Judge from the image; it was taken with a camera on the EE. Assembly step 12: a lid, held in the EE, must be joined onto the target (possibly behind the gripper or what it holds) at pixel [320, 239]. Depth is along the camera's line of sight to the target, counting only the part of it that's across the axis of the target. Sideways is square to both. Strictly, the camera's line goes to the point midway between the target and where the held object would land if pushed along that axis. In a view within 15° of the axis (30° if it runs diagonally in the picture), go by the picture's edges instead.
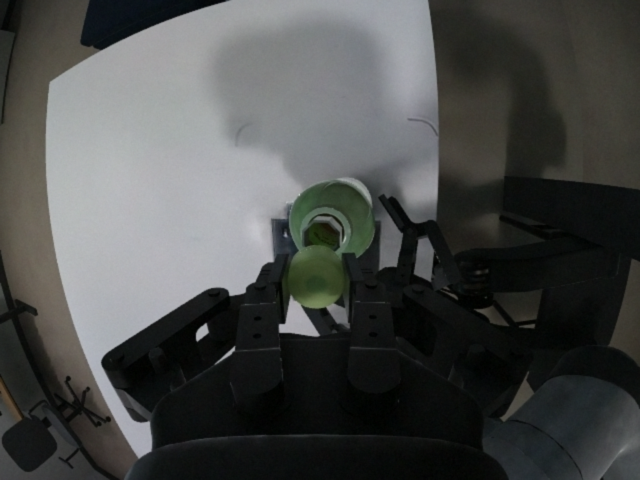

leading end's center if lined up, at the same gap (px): (316, 245)
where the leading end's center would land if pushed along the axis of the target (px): (320, 262)
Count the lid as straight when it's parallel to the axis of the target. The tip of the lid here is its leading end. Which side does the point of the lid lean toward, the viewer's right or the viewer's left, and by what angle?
The viewer's left, 10°
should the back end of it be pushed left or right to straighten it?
left
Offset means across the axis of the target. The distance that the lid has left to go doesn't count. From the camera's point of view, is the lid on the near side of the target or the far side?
The far side.
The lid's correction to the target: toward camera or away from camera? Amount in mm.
Toward camera, 12.5 mm.
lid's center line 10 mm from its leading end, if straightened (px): (312, 276)
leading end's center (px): (316, 270)
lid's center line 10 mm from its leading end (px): (316, 277)
